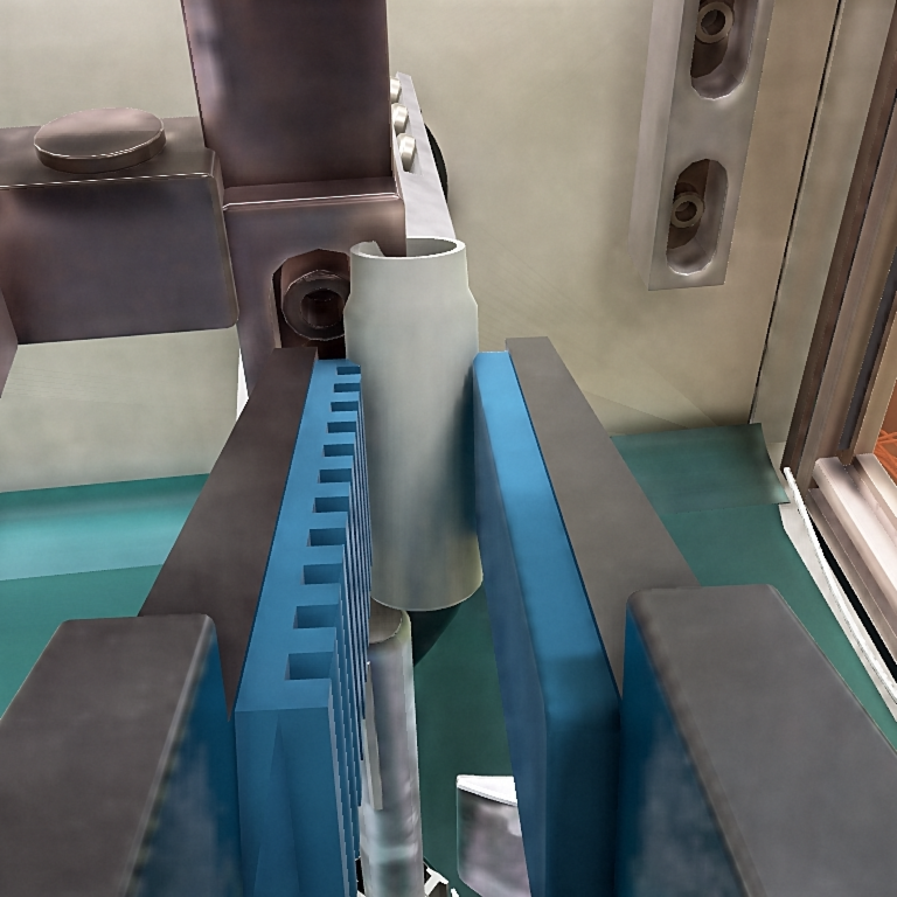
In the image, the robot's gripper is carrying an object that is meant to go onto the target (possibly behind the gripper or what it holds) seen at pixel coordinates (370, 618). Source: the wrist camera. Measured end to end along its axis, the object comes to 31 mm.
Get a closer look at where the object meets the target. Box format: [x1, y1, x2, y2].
[150, 290, 640, 780]
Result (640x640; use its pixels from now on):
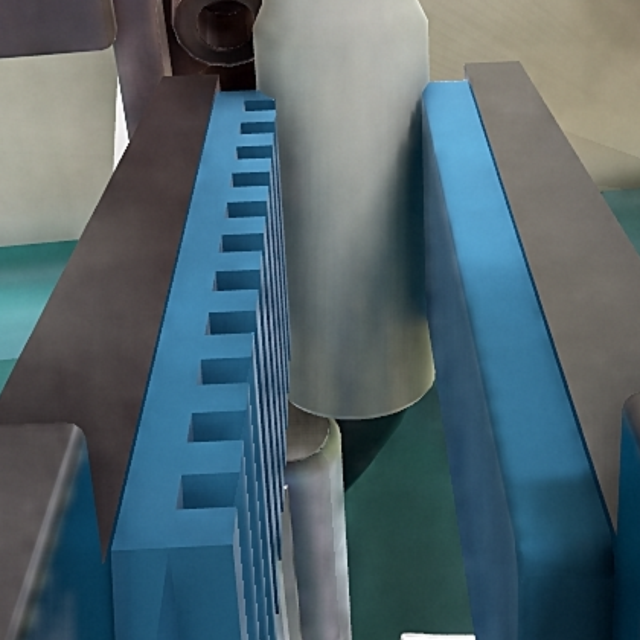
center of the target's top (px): (288, 428)
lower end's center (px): (356, 381)
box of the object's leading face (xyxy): [277, 344, 435, 422]
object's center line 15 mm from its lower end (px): (347, 180)
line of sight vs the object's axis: 60.7 degrees
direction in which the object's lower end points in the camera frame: [0.03, 0.93, 0.38]
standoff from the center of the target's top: 4.2 mm
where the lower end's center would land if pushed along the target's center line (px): (358, 421)
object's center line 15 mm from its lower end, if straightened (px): (349, 216)
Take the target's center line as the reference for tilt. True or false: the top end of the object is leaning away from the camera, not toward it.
True
